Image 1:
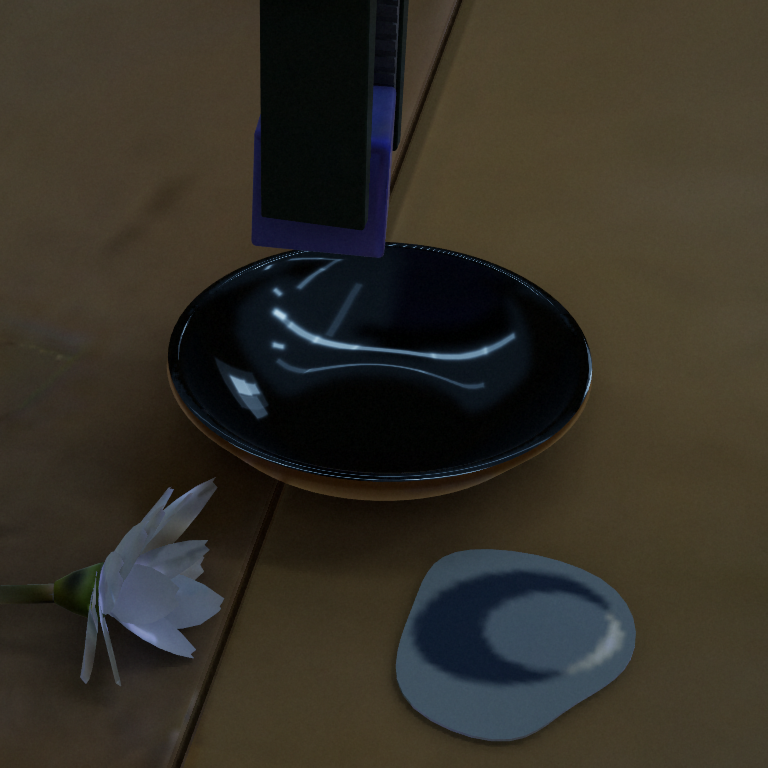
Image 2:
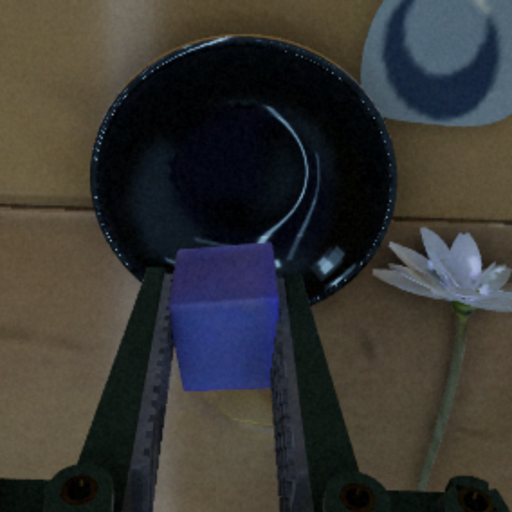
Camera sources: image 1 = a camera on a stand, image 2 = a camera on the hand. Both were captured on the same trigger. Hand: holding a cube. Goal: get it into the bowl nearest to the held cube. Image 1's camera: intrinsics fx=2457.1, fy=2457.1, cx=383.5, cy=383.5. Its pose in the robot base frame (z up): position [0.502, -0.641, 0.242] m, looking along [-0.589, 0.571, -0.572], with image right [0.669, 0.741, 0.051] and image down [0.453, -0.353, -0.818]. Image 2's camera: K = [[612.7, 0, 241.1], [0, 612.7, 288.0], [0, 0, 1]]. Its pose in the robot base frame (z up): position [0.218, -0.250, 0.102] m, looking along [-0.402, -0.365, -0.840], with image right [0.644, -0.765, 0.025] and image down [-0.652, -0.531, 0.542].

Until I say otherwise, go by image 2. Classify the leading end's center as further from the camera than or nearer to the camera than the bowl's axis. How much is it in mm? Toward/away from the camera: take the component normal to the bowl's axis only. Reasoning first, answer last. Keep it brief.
Image 2: leading end at [227, 286], bowl at [244, 198]
Image 1: leading end at [323, 222], bowl at [380, 350]
Let g be the gap along the axis, d the offset away from image 2's camera, and s the offset to the right in image 2
s ≈ -6.6 mm
In image 2 it looks 26.0 mm out along the axis: 0.42 g + 0.91 d + 0.04 s = 26.0
In image 1 it looks 28.7 mm out along the axis: 0.83 g + 0.04 d - 0.56 s = 28.7
Solving: g = 29.4 mm, d = 15.3 mm
=> further, 15.3 mm

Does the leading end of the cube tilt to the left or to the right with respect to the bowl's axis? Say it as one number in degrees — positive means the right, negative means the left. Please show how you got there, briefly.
Leading end at [227, 286]
20 mm back along its center line: [226, 326]
If it were straight, that would be at [227, 326]
The difference has a component of 0.7 px to the left
At about 3.65 px/mm, that's 0.7 / 3.65 = 0.2 mm
Its back end leans asin(0.2 / 20) = 1° that way, so its leading end points to the right
=> 1
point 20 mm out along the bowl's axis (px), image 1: [385, 279]
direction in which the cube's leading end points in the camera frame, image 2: [-0.01, -0.54, 0.84]
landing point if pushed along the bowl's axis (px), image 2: [226, 240]
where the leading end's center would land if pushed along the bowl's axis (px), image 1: [319, 328]

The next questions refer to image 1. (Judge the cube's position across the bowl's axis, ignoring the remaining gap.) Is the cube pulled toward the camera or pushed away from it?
pushed

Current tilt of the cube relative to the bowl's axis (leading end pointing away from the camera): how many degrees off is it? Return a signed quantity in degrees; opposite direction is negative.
-1
